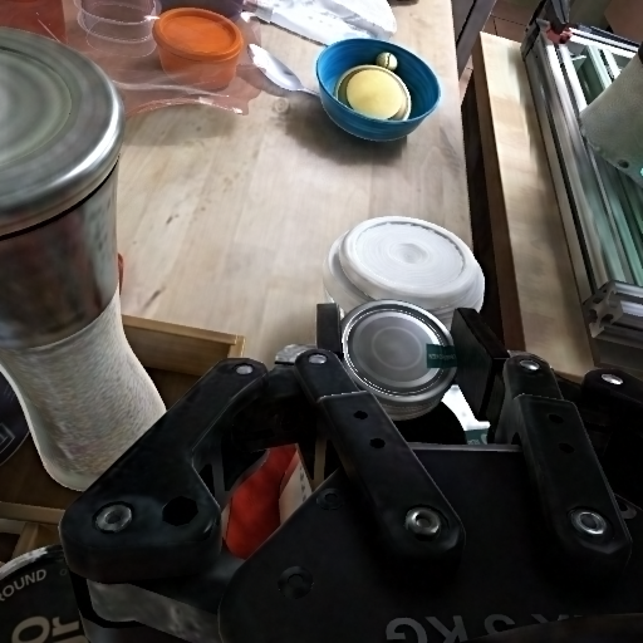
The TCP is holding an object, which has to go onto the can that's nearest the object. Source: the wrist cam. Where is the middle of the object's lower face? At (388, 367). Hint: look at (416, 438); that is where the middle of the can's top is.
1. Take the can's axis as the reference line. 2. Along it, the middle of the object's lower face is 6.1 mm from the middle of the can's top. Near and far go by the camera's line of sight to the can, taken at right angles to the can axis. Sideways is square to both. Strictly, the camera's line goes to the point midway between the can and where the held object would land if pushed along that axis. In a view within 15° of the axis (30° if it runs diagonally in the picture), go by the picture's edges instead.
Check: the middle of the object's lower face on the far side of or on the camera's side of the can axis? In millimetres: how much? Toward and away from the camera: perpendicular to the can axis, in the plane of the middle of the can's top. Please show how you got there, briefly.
Leading end at (388, 367), can at (416, 438)
Gap along the axis ≈ 6.1 mm
Pushed straight on, it lands at (383, 374)
Its miss has a component of 27.1 px away from the camera
Scale that way ≈ 2.39 px/mm
Offset = 27.1 / 2.39 = 11.3 mm
So: far side, 11.3 mm

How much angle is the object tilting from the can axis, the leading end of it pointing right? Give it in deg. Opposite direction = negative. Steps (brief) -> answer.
Leading end at (388, 367)
10 mm back along its center line: (395, 352)
If it were straight, that would be at (398, 353)
The difference has a component of 3.4 px left
At about 2.95 px/mm, that's 3.4 / 2.95 = 1.2 mm
Its back end leans asin(1.2 / 10) = 7° that way, so its leading end points right
So: 7
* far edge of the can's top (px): (444, 402)
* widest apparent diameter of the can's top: 115 px
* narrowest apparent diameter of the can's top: 95 px
